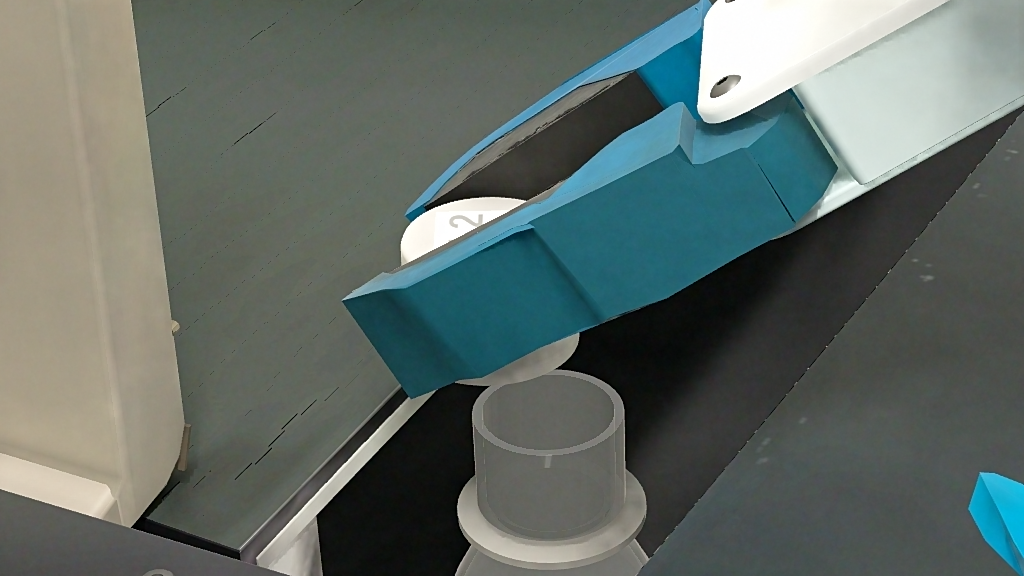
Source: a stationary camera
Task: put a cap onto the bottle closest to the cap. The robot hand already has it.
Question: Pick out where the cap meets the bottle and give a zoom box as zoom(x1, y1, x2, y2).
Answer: zoom(210, 106, 680, 576)
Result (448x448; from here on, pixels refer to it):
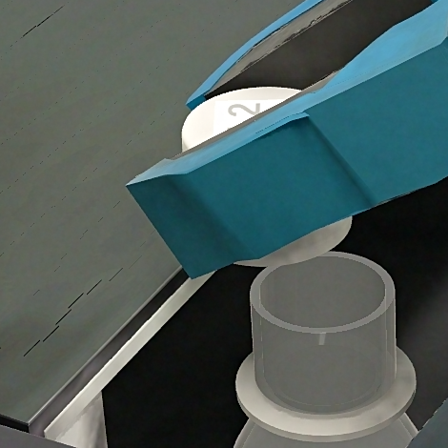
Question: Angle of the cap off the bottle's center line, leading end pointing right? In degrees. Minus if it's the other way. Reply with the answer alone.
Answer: -1
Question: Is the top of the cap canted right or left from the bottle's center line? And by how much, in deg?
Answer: 1° right
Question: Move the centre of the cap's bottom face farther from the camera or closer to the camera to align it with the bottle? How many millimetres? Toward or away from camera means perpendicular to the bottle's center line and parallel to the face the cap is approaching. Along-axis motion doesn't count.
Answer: 19 mm closer
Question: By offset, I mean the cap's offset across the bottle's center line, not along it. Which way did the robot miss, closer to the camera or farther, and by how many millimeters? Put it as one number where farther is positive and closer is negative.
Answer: +19 mm
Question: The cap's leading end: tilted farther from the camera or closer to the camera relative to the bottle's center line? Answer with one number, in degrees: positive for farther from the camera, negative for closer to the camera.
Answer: 0
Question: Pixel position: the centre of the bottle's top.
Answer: (322, 291)
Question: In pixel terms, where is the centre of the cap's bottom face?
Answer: (267, 219)
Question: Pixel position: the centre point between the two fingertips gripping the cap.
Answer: (183, 179)
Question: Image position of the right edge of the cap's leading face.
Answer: (351, 216)
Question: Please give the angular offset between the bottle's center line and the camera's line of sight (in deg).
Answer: 56
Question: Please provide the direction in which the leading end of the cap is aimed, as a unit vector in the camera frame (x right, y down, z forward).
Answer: [0.03, 0.85, 0.52]
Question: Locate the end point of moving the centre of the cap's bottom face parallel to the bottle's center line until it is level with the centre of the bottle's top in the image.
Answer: (269, 250)
